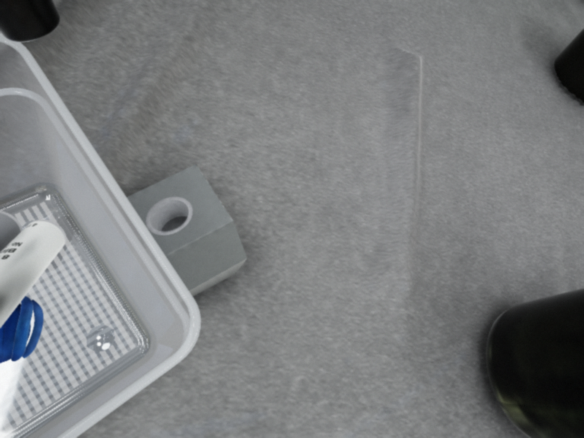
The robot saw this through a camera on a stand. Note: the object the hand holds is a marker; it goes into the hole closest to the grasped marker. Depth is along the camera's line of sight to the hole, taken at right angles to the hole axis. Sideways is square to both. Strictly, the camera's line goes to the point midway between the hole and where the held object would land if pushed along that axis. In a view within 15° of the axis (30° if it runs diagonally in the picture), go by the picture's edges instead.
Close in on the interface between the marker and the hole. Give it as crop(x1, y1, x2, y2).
crop(0, 0, 350, 350)
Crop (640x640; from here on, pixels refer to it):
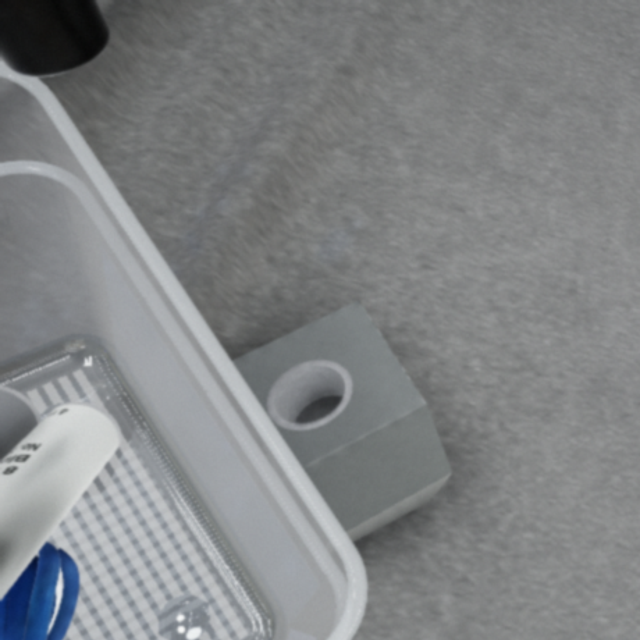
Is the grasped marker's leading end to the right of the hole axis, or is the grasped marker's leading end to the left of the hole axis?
left
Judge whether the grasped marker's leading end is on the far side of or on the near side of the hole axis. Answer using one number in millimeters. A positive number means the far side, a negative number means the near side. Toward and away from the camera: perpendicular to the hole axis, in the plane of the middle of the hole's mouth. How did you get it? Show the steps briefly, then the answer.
Leading end at (63, 53), hole at (309, 394)
Gap along the axis ≈ 79.6 mm
Pushed straight in, it lands at (294, 409)
Its miss has a component of 5.9 px to the near side
Scale that way ≈ 3.44 px/mm
Offset = 5.9 / 3.44 = 1.7 mm
So: -1.7
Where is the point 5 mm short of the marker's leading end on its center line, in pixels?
(37, 13)
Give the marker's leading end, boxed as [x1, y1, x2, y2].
[10, 27, 115, 82]
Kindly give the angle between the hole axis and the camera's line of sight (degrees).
42°
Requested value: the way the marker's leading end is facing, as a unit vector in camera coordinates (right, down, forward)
[0.09, 0.58, 0.81]
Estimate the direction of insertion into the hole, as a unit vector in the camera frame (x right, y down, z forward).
[0.09, 0.58, 0.81]
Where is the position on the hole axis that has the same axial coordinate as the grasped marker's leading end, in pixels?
(95, 35)
